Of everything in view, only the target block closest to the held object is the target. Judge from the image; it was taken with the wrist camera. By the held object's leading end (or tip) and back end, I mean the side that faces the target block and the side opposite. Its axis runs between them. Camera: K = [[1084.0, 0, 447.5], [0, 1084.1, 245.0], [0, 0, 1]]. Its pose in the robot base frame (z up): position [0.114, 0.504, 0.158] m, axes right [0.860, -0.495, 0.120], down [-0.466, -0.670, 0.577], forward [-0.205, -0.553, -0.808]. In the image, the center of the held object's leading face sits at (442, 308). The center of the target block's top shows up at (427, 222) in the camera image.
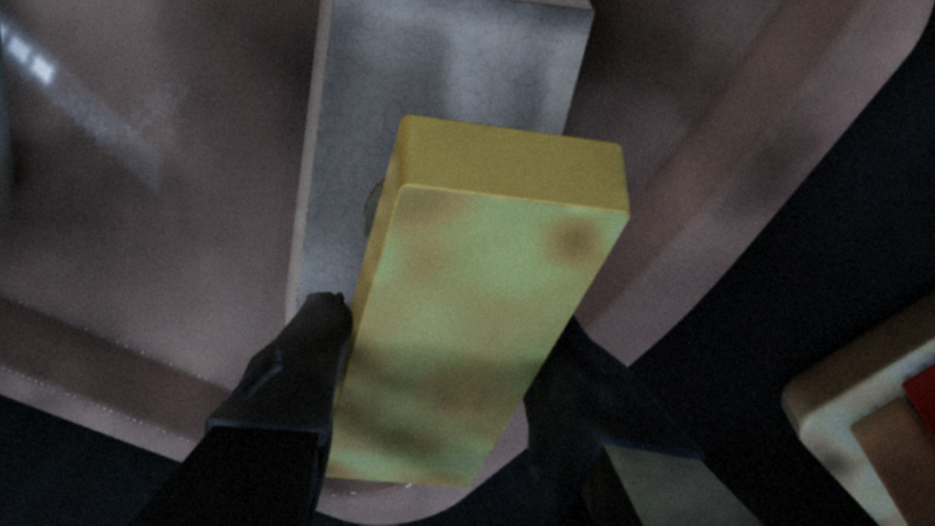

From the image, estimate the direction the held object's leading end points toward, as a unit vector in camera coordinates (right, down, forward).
[0.00, -0.82, 0.57]
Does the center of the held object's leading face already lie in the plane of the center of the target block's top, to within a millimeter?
no
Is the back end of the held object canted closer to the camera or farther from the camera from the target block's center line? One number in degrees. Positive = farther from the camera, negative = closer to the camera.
18.8
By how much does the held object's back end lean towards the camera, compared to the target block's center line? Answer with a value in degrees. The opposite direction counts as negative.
-18.8
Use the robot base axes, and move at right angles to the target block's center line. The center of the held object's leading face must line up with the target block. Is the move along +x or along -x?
+x
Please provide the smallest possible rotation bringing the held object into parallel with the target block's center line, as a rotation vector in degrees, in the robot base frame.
[-14, 15, 0]
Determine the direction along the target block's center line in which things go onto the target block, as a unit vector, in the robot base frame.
[0.00, 0.00, -1.00]
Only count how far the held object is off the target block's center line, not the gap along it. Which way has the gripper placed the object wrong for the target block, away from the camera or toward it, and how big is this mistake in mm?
Away from the camera, 2 mm.
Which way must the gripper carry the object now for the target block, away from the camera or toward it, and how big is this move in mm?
Toward the camera, 2 mm.
